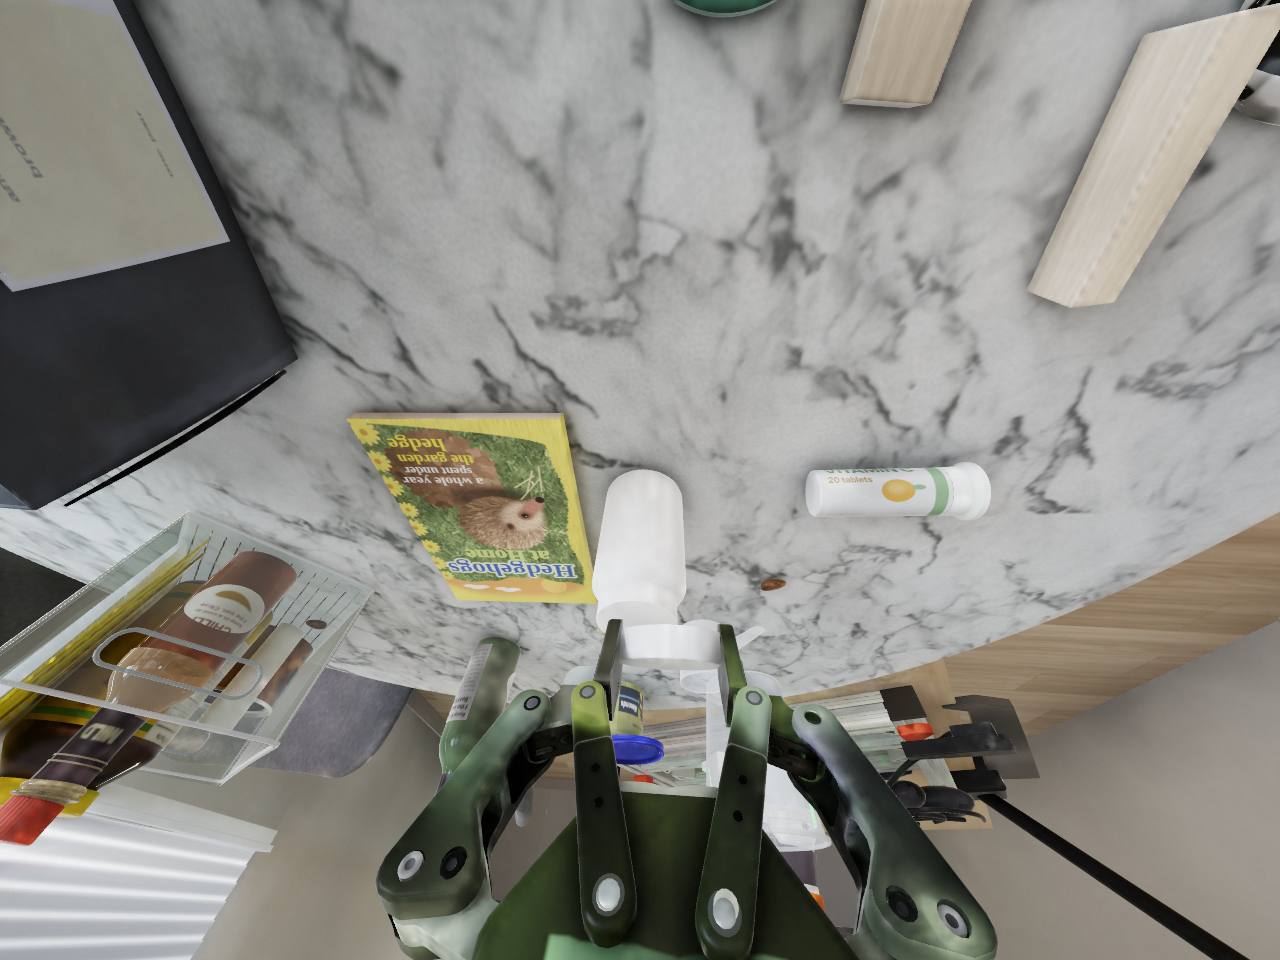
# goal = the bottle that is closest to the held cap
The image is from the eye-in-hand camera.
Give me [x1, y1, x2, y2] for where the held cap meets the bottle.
[540, 480, 830, 770]
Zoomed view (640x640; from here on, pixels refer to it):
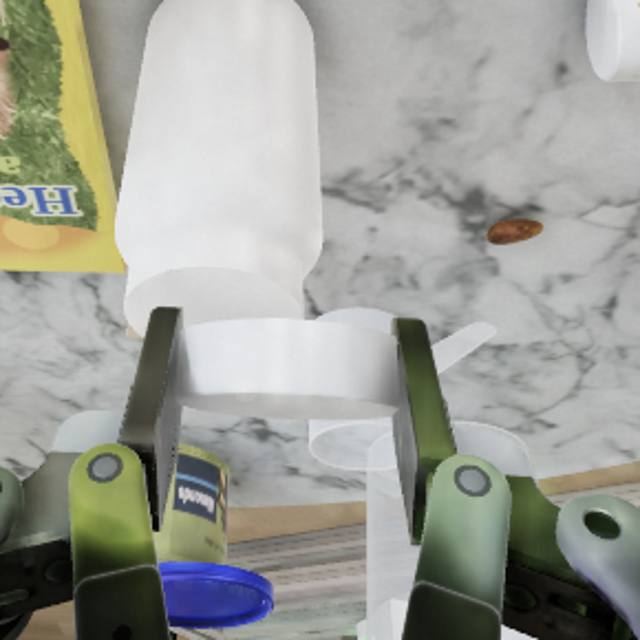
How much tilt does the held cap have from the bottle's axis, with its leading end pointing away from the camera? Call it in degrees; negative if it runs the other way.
-18
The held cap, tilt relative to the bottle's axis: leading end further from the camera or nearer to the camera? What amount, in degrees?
nearer, 18°
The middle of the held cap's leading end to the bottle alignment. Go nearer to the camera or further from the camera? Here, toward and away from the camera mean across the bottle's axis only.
further
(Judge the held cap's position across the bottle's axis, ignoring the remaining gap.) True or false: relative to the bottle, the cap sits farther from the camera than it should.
False
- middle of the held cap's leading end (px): (288, 340)
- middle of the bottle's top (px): (213, 316)
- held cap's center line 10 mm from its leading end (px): (288, 392)
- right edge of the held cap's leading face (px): (400, 345)
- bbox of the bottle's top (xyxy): [123, 266, 303, 359]
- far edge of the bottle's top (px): (214, 359)
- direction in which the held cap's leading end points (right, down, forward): [0.05, -0.85, 0.52]
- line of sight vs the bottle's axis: 61°
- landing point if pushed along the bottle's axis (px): (287, 299)
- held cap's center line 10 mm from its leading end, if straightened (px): (288, 387)
